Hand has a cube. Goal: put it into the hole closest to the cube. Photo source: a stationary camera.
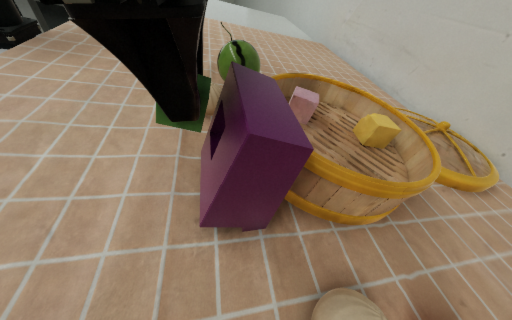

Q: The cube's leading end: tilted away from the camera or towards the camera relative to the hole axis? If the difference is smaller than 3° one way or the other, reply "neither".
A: Towards

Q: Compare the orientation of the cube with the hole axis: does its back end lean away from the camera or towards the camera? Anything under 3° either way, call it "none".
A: Away

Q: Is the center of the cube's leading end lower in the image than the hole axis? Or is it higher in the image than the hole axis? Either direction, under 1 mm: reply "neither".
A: Higher

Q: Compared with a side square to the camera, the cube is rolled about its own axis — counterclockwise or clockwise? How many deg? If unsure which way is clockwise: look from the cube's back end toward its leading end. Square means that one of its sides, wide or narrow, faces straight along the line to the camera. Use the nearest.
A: 30° clockwise

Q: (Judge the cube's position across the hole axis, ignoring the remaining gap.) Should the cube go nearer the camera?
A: Yes

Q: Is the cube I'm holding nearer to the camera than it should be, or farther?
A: It's farther than it should be.

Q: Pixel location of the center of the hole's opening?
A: (216, 129)

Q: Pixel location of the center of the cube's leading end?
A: (206, 105)

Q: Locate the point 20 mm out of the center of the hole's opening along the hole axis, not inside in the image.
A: (189, 123)

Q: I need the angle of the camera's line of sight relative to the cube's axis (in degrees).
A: 88

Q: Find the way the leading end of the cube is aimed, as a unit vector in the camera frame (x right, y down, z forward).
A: [0.92, 0.18, 0.35]

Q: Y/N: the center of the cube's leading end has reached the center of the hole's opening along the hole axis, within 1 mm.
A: No

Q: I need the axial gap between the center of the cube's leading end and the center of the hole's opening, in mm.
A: 8.4

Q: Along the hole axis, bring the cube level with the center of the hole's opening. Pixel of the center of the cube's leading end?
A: (216, 108)

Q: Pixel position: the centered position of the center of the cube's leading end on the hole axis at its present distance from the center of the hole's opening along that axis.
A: (205, 127)

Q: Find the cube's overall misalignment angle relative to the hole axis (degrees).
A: 5
